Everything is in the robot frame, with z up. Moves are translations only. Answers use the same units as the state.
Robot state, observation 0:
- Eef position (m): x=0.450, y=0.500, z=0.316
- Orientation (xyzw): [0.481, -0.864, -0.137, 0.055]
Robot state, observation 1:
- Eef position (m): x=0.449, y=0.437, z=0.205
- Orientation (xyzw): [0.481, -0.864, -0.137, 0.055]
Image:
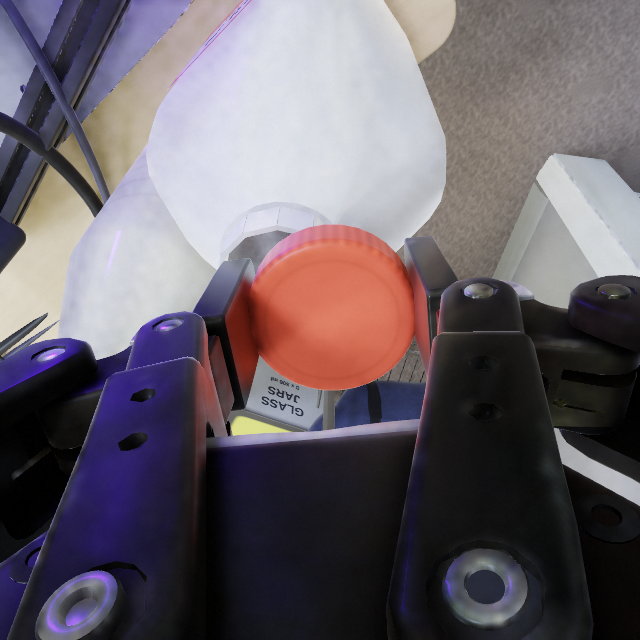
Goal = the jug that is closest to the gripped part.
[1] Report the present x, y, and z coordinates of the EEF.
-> x=0.449, y=0.437, z=0.205

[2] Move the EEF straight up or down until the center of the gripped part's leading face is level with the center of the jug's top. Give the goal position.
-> x=0.449, y=0.437, z=0.198
